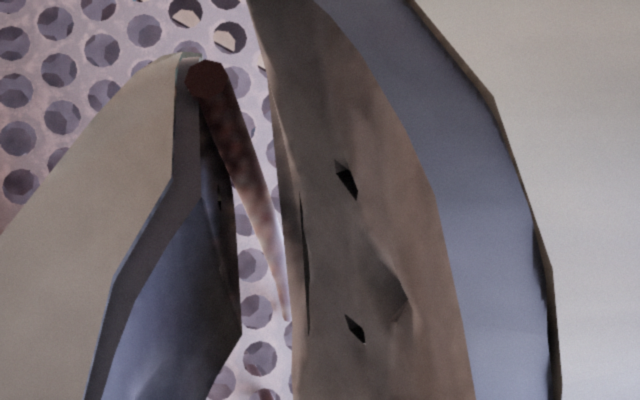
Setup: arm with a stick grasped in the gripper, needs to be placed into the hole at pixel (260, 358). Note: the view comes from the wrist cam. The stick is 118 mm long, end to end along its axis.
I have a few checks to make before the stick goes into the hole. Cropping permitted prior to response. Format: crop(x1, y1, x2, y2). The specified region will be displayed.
crop(140, 180, 360, 400)
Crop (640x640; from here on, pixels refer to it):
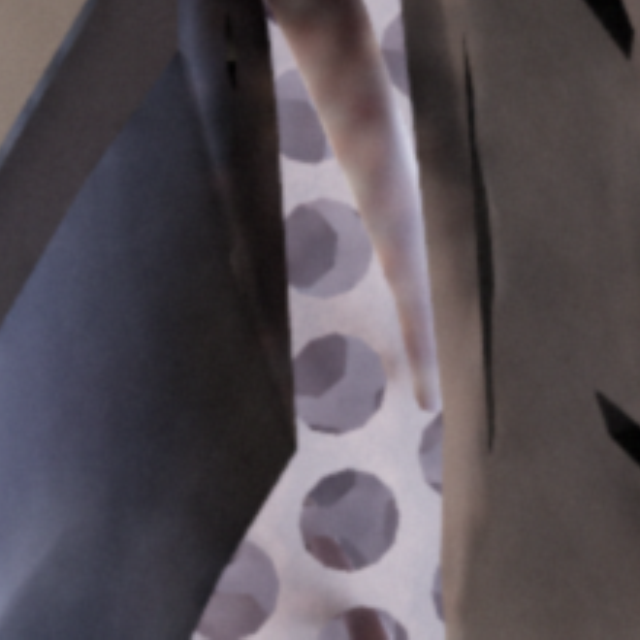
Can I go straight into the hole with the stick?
No. Swing the stick's rear end 9 degrees right and 12 degrees toward the bottom of the picture, pivoting on its leading end. Shift the stick 6.1 mm left and 10.1 mm toward the bottom of the picture. Then guide it straight in.
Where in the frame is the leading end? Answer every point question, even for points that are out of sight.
[433, 394]
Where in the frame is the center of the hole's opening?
[349, 520]
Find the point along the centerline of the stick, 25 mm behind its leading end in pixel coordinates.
[415, 341]
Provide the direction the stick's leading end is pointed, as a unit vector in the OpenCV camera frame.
[0.01, 0.30, 0.96]
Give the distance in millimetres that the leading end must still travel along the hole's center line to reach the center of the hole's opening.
Hard to tell when looking along the axis: about 0 to 11 mm. A look from the side would settle it.
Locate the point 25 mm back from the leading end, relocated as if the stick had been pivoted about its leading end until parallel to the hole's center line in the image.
[478, 422]
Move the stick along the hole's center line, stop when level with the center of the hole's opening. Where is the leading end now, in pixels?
[426, 390]
